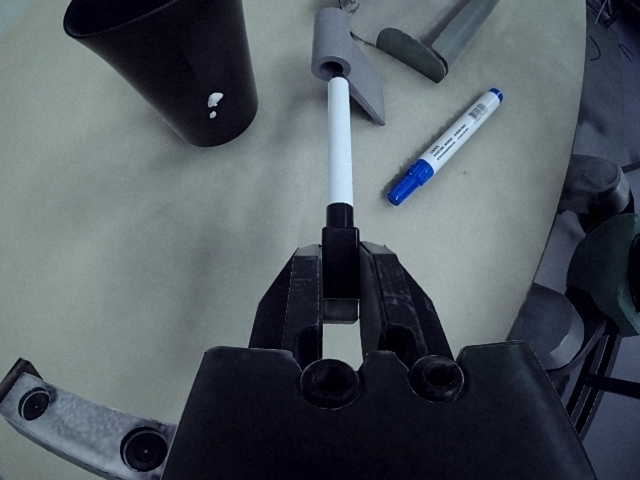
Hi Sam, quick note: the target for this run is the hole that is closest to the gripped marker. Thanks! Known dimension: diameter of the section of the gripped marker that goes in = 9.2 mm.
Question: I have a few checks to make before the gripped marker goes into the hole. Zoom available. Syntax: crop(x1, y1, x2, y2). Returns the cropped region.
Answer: crop(290, 40, 390, 140)
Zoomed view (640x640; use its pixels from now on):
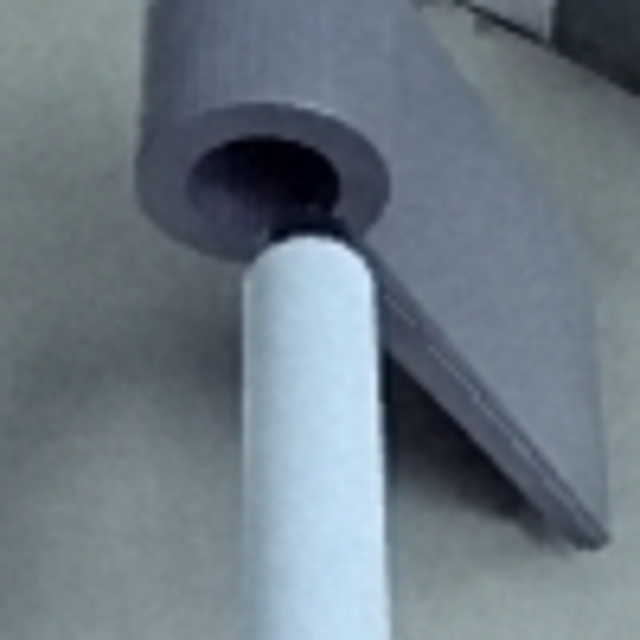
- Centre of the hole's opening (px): [263, 187]
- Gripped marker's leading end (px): [307, 241]
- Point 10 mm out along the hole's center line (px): [262, 283]
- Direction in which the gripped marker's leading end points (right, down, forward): [0.02, -0.93, 0.37]
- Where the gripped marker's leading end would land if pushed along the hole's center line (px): [307, 170]
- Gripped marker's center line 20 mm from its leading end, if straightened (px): [307, 454]
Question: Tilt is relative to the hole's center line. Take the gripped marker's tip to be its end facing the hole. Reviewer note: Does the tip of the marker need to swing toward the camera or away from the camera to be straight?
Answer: The tip needs to swing 11° toward the camera.
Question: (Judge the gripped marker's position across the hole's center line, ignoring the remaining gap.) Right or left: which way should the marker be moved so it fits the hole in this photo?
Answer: left
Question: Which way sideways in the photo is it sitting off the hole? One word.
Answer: right
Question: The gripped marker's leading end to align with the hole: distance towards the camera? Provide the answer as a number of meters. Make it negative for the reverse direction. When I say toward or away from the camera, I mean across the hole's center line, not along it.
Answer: -0.002
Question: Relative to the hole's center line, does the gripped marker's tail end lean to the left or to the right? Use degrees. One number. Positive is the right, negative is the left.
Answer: 0
